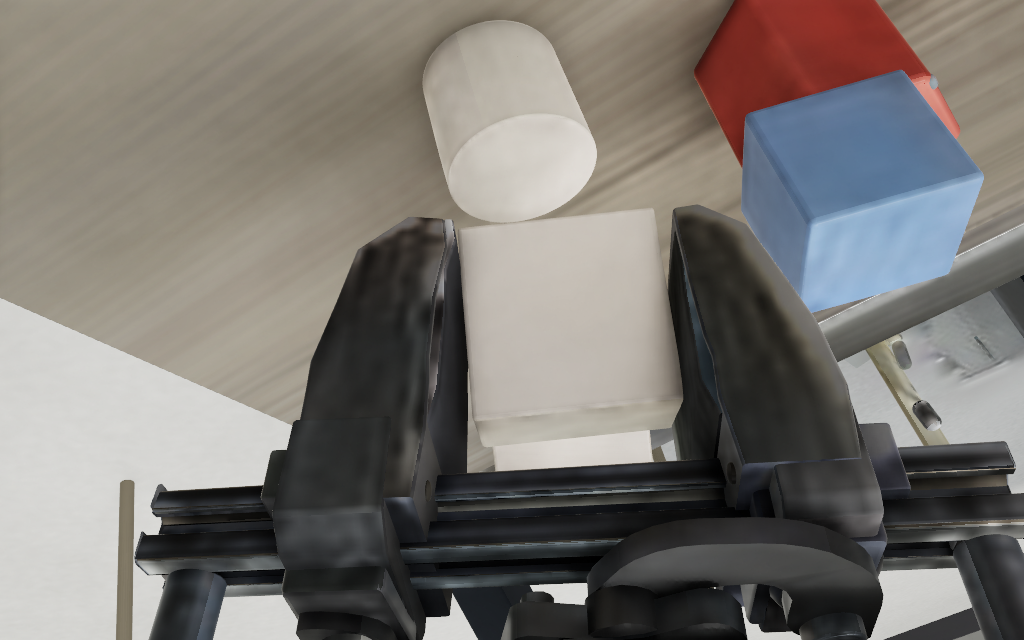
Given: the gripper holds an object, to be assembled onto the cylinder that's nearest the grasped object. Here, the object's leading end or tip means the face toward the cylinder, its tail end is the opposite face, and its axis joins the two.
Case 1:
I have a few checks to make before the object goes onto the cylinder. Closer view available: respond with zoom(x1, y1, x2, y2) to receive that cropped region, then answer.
zoom(340, 0, 840, 500)
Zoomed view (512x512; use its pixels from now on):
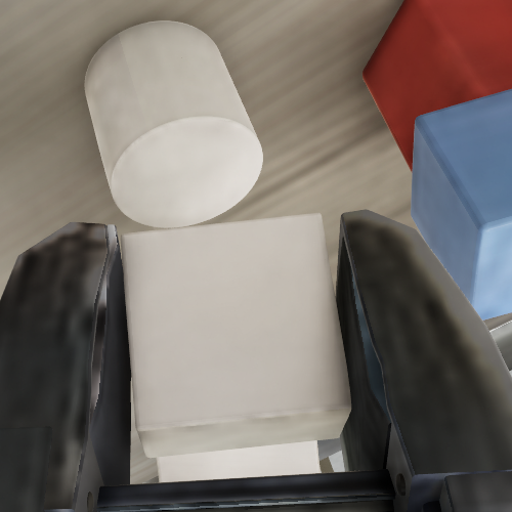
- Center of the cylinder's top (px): (188, 177)
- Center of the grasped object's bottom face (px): (221, 306)
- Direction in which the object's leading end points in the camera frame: [-0.09, -0.92, 0.37]
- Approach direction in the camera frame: [-0.23, -0.78, 0.58]
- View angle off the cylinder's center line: 46 degrees
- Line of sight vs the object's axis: 67 degrees
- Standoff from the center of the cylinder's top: 31.4 mm
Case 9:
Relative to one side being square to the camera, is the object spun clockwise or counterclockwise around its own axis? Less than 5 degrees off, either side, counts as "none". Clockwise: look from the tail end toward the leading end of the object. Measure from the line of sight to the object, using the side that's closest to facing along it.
none
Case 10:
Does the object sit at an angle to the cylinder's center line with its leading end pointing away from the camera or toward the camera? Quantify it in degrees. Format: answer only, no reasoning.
Toward, 13 degrees
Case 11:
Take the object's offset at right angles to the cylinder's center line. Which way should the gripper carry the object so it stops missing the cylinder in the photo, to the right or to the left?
It should carry it to the right.
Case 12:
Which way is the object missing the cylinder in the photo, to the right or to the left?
It's missing it to the left.
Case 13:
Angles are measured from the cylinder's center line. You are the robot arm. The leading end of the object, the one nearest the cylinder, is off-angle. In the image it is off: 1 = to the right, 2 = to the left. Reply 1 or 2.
1
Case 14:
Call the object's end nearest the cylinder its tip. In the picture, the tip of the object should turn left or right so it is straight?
left
